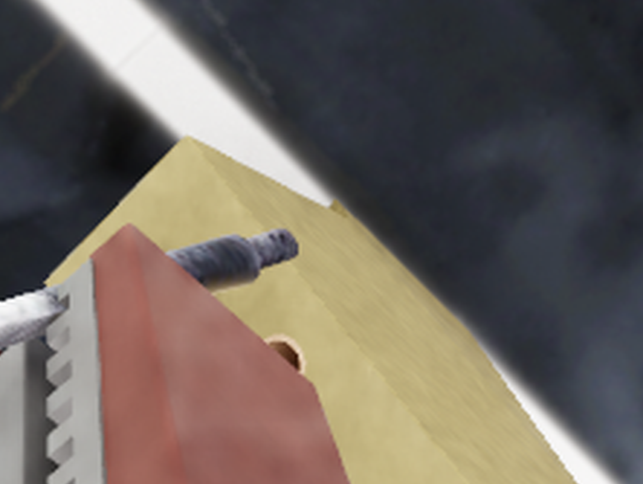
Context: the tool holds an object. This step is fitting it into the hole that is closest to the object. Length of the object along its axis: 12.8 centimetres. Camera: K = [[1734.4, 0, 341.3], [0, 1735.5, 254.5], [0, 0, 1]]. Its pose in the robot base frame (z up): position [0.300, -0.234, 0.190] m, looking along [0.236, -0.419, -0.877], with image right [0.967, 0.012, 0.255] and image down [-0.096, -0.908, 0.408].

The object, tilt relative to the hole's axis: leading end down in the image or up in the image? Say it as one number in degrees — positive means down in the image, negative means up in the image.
-18
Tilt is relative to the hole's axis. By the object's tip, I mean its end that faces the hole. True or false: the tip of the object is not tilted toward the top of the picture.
False
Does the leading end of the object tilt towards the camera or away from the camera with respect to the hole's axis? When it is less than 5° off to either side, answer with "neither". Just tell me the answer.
away
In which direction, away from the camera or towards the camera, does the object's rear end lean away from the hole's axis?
towards
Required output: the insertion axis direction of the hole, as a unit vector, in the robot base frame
[0.61, -0.55, -0.57]
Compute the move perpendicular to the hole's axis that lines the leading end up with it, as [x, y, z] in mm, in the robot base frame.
[-4.6, -9.0, 3.9]
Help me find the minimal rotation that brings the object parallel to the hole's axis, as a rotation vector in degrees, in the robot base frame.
[-17, -8, -10]
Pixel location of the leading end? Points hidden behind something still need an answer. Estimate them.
(286, 243)
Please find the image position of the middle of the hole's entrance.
(275, 370)
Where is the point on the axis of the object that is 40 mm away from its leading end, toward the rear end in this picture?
(44, 326)
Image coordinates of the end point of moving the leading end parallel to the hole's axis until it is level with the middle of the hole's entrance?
(315, 256)
